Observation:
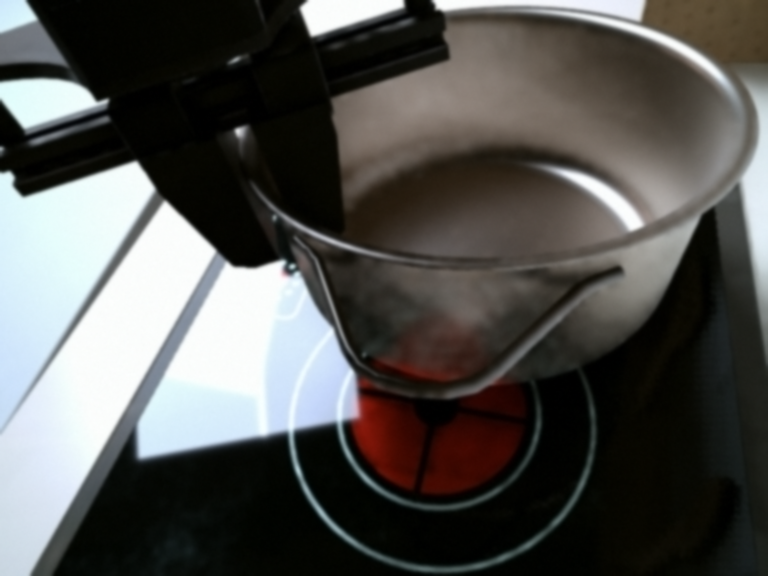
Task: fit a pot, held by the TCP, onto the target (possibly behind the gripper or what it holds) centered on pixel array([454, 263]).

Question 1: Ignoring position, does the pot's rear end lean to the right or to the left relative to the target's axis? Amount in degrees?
Right, 1 degree
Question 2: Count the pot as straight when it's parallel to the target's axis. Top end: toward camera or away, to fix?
toward
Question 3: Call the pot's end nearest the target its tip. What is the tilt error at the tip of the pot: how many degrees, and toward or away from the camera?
6° toward the camera
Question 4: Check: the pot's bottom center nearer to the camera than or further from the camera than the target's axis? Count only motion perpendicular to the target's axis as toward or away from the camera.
Nearer
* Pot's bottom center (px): x=476, y=251
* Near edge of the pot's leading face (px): x=483, y=384
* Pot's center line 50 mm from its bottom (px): x=478, y=106
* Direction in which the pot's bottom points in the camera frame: [0.11, 0.69, 0.71]
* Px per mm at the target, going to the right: 2.8
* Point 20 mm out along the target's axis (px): x=452, y=225
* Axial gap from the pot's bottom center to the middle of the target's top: 0.021 m
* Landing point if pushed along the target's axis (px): x=476, y=290
